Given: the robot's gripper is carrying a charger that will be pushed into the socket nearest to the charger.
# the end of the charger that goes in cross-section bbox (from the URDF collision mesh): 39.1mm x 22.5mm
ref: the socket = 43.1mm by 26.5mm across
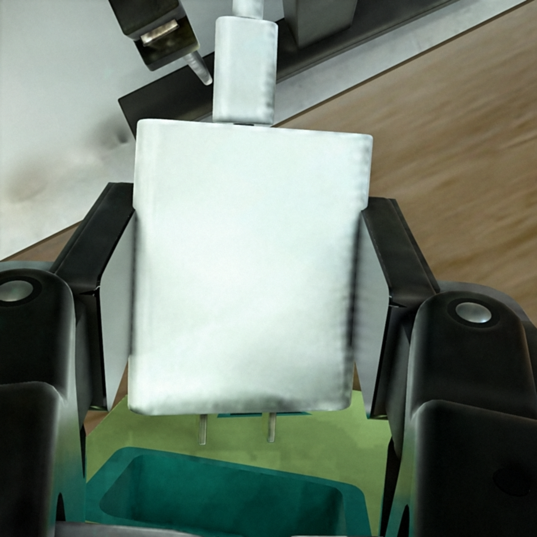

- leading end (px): [234, 438]
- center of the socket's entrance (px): [229, 498]
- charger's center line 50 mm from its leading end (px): [247, 166]
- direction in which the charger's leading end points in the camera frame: [-0.05, 0.99, 0.13]
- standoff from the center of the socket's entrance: 10.5 mm
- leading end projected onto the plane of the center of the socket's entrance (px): [226, 491]
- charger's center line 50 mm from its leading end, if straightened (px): [274, 169]
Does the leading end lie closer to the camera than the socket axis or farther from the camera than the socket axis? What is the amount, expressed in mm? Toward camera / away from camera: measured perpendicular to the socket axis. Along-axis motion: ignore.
farther, 2.6 mm
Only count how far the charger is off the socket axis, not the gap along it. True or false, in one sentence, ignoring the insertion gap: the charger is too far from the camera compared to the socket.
True, it is too far from the camera.
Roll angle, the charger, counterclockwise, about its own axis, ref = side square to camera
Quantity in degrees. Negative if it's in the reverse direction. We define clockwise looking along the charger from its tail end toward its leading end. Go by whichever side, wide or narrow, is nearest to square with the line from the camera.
11
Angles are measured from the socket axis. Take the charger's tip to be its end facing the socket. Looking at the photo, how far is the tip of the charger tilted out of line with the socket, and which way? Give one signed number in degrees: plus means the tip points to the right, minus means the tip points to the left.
5°
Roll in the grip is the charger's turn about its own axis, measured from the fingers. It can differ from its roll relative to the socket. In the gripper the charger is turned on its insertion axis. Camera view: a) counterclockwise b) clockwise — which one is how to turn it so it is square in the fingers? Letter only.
b
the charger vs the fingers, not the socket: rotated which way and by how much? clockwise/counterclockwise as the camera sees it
counterclockwise, 12°
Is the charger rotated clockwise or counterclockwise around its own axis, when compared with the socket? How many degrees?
counterclockwise, 17°
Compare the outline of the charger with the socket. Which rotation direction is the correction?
Clockwise
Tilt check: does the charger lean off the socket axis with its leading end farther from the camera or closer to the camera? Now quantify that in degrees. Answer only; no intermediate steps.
farther, 1°
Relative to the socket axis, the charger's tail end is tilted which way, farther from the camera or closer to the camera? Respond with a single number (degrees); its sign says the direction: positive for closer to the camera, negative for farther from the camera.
1
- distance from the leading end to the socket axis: 2.7 mm
